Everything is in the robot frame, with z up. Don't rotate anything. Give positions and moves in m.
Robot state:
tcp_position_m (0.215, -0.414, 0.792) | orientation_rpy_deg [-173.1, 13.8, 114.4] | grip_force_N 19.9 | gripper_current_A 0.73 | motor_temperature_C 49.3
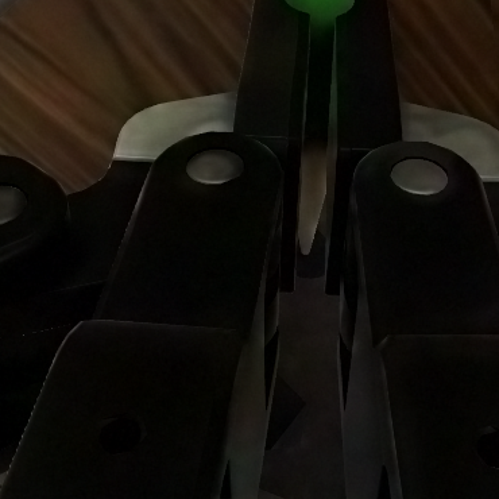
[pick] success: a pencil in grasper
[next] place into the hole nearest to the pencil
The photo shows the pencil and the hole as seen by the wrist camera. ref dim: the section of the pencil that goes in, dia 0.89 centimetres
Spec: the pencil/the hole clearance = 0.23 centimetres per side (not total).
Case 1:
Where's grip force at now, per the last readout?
19.9 N
